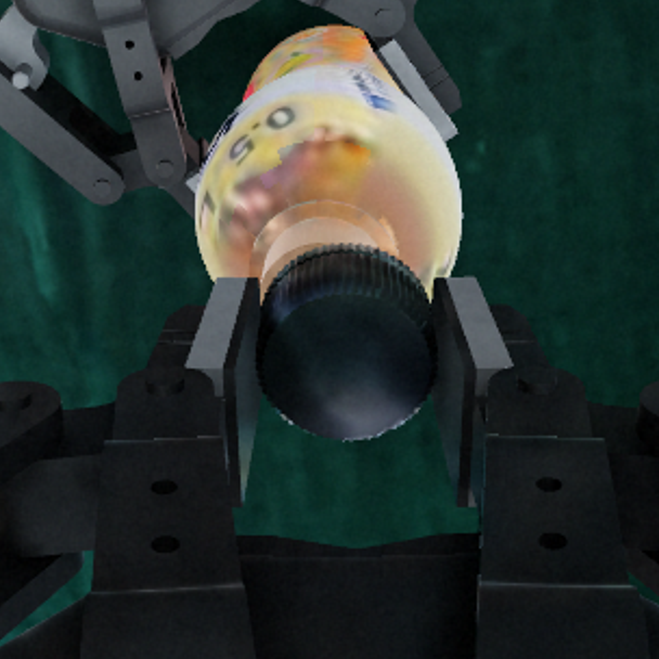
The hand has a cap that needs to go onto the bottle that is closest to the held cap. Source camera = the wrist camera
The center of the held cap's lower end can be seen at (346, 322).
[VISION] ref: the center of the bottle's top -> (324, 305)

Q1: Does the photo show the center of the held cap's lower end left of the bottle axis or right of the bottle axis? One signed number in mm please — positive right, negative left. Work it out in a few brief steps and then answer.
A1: Leading end at (346, 322), bottle at (324, 305)
Gap along the axis ≈ 12.0 mm
Pushed straight on, it lands at (345, 296)
Its miss has a component of 21.3 px right
Scale that way ≈ 5.4 px/mm
Offset = 21.3 / 5.4 = 3.9 mm
Answer: 3.9

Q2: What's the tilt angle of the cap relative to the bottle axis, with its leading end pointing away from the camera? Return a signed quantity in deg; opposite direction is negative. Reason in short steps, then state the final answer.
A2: If it were straight, the cap would be seen about 24° from end-on
It's seen about 26° from end-on
Its back end leans 26 - 24 = 2° away from the camera, so its leading end points toward the camera
Answer: -2
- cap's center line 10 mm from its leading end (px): (346, 349)
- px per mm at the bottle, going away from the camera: 4.9
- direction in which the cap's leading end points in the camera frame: [-0.04, -0.22, 0.97]
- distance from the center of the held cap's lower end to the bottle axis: 4.4 mm
